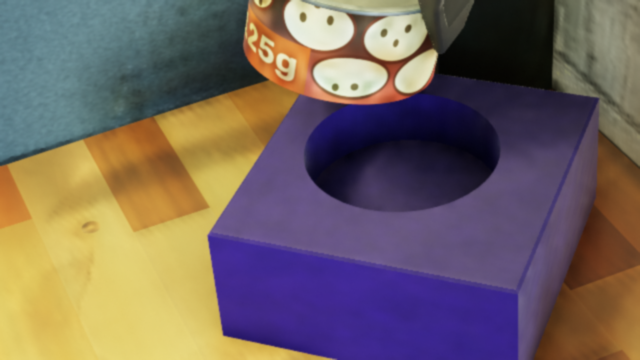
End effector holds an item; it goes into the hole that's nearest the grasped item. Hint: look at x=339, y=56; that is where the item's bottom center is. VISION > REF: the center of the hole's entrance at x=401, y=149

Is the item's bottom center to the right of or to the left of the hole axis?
Left
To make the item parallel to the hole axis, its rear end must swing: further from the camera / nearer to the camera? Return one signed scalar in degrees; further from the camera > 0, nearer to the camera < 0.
-6
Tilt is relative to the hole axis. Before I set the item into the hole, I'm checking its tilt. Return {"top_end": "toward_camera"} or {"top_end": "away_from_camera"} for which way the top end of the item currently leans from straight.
{"top_end": "away_from_camera"}
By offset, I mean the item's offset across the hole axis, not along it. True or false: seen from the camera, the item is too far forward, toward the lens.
False
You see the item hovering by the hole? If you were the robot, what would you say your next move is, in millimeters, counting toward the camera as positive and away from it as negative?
+19.2 mm
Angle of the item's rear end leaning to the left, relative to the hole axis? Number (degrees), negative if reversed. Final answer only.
-13
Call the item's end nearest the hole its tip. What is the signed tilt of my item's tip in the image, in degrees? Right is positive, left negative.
-13°
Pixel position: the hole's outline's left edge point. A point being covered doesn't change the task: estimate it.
x=303, y=156
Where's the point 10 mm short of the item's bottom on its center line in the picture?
x=343, y=28
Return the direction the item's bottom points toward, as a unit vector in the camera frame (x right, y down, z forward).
[-0.14, 0.84, 0.53]
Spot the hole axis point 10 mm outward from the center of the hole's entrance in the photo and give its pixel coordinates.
x=400, y=124
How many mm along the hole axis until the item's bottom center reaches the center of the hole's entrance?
25.0 mm
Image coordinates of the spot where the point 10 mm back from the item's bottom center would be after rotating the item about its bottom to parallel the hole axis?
x=336, y=29
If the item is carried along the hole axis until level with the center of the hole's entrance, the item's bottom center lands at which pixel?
x=344, y=119
